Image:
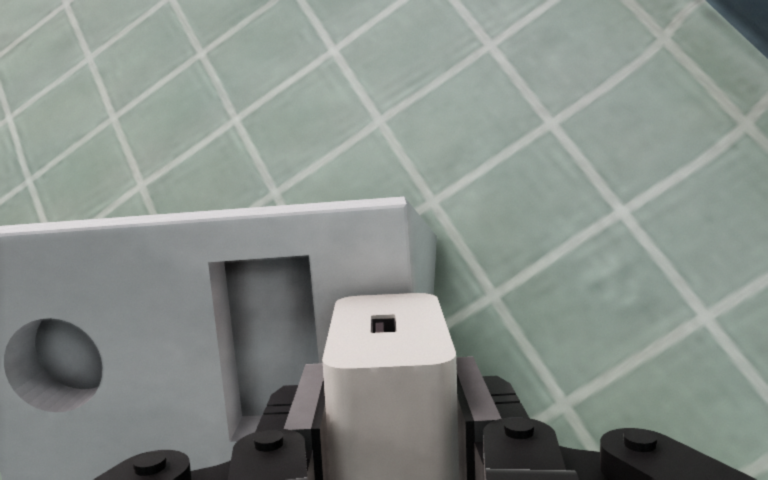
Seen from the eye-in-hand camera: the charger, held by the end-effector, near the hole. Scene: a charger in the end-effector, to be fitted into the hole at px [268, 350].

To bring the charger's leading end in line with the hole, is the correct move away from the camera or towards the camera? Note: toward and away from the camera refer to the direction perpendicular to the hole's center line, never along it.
towards

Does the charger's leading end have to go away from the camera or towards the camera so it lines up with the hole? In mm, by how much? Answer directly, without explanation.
towards, 1.3 mm

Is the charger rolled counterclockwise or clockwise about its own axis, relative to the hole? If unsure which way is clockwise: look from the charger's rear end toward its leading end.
clockwise

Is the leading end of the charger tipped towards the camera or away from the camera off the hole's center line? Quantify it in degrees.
towards, 1°

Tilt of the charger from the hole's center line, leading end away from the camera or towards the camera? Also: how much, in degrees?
towards, 1°

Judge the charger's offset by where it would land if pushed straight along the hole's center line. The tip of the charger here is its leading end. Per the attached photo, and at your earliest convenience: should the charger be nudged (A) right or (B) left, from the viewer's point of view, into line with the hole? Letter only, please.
B

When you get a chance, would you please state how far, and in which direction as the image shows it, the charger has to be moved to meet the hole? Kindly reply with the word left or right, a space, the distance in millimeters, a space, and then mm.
left 33.4 mm

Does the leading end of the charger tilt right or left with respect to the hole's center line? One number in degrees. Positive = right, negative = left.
-1

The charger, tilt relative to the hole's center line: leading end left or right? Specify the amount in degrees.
left, 1°

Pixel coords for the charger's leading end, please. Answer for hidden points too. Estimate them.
(390, 384)

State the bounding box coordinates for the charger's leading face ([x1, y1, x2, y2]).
[343, 292, 434, 471]

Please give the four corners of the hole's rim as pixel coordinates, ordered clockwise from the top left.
(207, 262), (308, 255), (325, 435), (229, 442)

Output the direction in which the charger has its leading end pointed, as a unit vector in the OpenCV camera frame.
[-0.01, -0.18, 0.98]

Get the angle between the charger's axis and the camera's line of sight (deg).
23°

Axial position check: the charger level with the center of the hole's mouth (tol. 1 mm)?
yes

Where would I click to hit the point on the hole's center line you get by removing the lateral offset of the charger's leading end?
(267, 352)

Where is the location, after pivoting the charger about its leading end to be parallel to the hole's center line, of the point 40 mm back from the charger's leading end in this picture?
(392, 459)

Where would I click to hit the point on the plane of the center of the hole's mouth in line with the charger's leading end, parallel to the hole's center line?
(390, 382)

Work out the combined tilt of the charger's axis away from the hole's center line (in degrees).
1°
